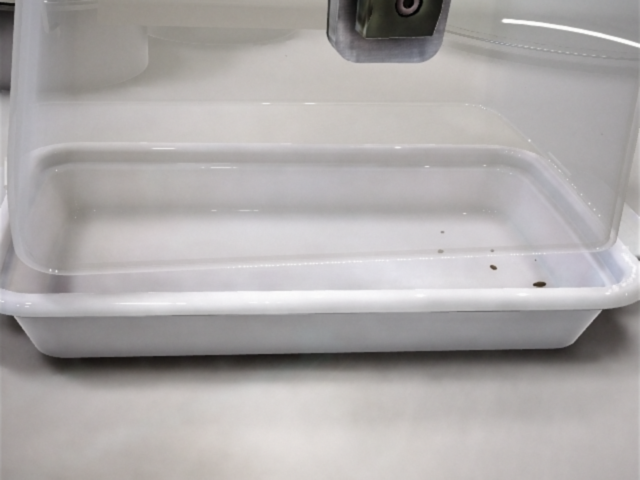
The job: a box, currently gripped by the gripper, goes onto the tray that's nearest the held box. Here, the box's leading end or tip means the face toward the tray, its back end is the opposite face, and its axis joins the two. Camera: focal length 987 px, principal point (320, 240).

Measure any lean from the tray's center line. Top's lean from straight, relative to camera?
6° toward the camera.

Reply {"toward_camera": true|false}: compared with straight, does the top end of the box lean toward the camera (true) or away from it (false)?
{"toward_camera": true}

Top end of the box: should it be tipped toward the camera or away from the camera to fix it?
away

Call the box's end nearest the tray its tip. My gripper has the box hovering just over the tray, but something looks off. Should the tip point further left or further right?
Further right.

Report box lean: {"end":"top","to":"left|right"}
{"end":"top","to":"right"}

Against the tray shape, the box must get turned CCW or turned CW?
CW

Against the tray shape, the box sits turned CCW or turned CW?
CCW
